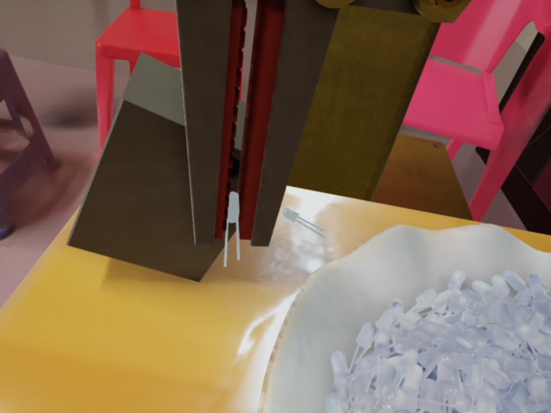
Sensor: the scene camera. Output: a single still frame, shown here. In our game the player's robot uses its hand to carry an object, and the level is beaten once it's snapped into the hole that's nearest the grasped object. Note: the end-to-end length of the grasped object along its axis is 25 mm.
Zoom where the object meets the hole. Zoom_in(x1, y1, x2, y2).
zoom_in(150, 70, 360, 280)
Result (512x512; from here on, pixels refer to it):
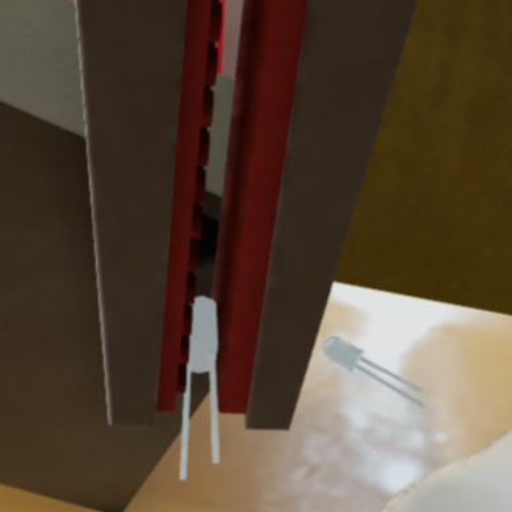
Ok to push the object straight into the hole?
No. Swing the object's rear end 4 degrees toward the viewer, pivoting on its leading end. Move the object 6 mm away from the viewer. Then push it straight in.
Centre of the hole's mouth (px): (197, 241)
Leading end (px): (201, 303)
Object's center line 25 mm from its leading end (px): (198, 475)
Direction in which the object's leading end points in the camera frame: [-0.06, -0.71, 0.70]
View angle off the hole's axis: 36 degrees
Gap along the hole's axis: 21 mm
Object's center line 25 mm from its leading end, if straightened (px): (204, 464)
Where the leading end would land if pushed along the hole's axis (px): (199, 202)
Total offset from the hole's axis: 6 mm
